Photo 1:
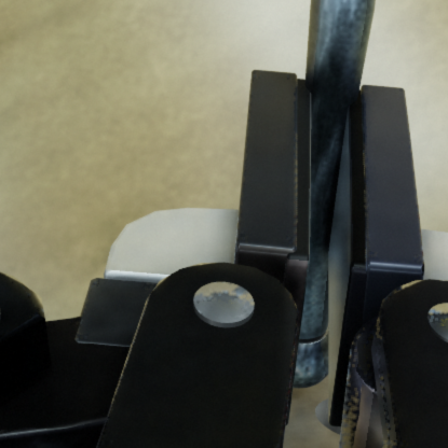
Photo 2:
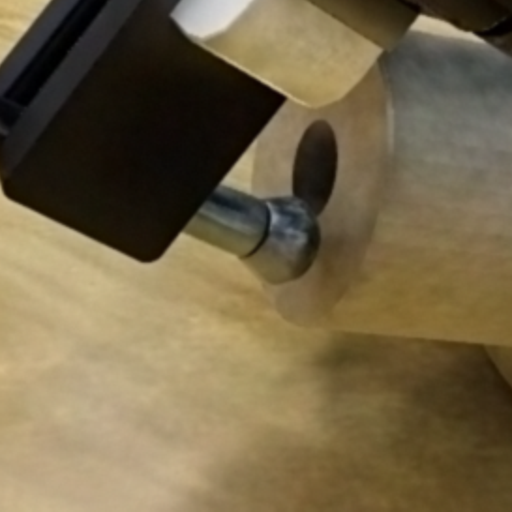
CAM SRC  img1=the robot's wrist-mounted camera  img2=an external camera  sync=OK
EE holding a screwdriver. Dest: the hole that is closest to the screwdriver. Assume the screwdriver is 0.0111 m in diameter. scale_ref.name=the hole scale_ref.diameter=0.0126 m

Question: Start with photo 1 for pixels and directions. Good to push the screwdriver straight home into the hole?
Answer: No. Tilt the screwdriver's back end 16° further from the camera, pivoting on its leading end. Move the screwdriver 10.0 mm to the right and 4.8 mm nearer to the camera. Then push it straight in.
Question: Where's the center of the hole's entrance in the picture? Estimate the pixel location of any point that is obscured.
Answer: (361, 418)
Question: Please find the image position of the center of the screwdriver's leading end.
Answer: (295, 369)
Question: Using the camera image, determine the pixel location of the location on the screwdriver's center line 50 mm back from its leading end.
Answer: (339, 31)
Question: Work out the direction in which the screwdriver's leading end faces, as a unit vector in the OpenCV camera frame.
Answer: [-0.10, 0.90, 0.43]
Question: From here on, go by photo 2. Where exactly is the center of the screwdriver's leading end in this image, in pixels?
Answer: (299, 248)
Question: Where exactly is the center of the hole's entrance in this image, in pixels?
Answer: (314, 169)
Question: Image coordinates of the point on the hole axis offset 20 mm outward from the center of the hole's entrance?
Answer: (165, 149)
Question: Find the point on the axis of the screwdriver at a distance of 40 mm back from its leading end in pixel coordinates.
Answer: (20, 137)
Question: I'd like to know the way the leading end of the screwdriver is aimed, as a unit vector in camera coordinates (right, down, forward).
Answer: [0.74, 0.39, 0.55]
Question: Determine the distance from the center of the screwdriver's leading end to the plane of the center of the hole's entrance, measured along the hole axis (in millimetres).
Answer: 3.1 mm
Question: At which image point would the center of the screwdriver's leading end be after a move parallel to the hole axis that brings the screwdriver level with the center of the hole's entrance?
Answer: (322, 250)
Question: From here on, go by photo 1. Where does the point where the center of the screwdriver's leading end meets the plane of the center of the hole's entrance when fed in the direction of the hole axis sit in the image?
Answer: (292, 389)
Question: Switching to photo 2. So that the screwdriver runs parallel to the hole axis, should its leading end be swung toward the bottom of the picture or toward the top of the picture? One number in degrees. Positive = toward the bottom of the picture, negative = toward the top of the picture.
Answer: -13
